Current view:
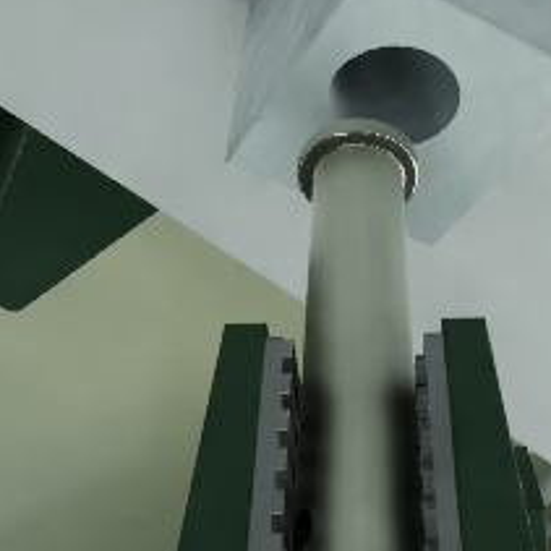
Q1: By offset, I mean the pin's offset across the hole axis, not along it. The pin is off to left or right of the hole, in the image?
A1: Left

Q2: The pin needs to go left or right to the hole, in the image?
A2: Right

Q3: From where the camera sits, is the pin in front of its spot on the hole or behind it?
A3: behind

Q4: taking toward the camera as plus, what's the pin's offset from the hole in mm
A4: -2.1 mm

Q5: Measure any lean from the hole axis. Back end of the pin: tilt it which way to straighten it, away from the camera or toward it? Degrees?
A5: Away from the camera, 3°

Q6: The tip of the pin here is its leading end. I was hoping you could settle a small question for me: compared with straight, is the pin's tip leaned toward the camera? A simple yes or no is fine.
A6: No

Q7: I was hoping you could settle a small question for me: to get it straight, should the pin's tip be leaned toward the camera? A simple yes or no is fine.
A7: Yes
